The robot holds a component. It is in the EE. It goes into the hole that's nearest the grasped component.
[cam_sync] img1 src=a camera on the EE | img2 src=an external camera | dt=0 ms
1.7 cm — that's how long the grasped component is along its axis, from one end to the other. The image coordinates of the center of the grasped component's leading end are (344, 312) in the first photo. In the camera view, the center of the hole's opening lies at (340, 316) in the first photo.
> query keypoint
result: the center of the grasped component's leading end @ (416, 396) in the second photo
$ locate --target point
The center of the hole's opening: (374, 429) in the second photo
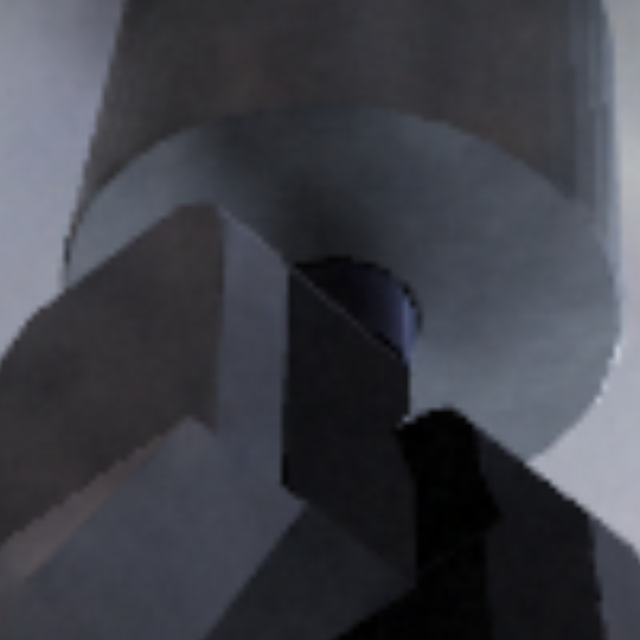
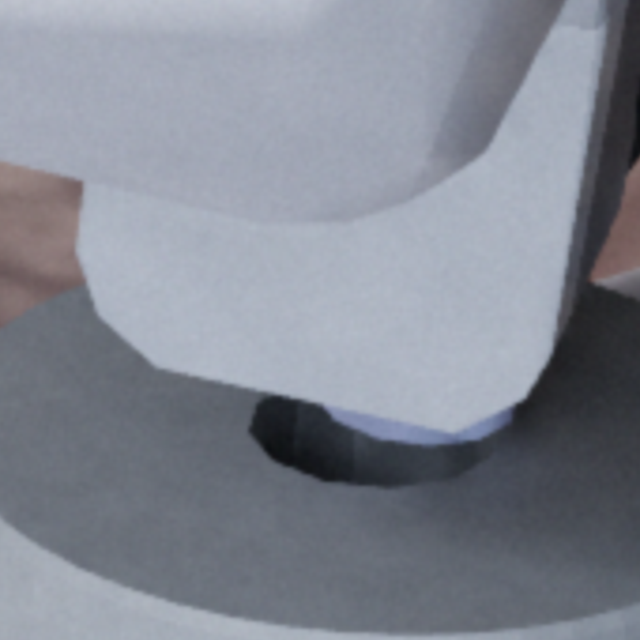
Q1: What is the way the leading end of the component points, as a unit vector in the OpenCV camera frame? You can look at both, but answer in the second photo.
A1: [-0.10, 0.88, 0.46]
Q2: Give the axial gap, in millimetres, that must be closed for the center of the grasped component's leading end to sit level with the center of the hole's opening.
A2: 1.2 mm
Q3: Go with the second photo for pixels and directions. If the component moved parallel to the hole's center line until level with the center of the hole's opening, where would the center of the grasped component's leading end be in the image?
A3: (414, 424)
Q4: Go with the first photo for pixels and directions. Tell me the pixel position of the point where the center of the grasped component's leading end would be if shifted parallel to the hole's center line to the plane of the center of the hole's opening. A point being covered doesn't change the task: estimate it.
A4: (346, 296)
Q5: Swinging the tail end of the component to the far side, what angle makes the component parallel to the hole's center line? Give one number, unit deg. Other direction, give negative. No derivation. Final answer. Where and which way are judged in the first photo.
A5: 1
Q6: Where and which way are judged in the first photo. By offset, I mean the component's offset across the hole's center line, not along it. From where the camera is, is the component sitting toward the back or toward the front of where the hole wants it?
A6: front
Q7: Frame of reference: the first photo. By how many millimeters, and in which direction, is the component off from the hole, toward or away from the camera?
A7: 1.7 mm toward the camera
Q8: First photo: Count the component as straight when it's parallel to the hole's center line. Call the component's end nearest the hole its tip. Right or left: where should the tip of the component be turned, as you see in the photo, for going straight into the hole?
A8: right
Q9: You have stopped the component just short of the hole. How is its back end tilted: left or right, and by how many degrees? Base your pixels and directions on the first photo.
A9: Right, 2°
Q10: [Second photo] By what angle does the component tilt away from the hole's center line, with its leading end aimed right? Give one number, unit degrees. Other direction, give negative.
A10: -2
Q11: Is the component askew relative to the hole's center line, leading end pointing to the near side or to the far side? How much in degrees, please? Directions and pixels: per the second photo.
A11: Far side, 1 degree
